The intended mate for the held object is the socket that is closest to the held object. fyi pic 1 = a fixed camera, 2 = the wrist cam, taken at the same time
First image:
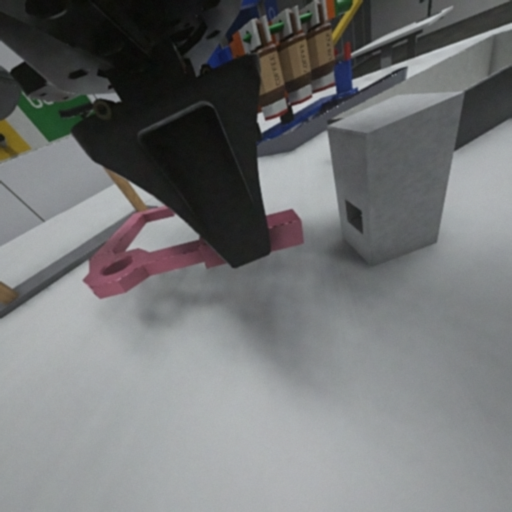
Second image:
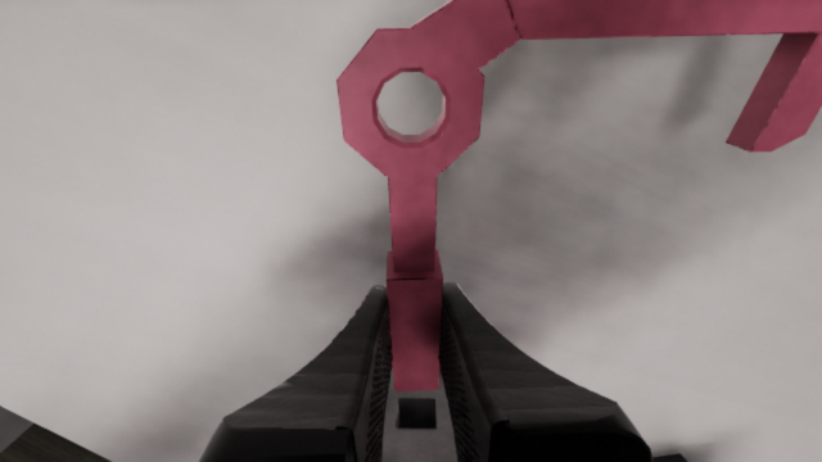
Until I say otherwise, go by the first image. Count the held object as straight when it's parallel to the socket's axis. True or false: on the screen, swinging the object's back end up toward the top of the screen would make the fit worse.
True
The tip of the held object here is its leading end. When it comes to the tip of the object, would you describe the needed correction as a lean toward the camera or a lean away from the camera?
Toward
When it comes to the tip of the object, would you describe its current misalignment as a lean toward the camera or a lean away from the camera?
Away
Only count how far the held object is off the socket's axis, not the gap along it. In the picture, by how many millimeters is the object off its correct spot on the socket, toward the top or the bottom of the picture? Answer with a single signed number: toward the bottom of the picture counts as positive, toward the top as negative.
-6.6 mm
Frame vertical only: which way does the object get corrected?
Toward the bottom
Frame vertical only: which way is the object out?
Toward the top
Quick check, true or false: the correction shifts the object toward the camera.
False
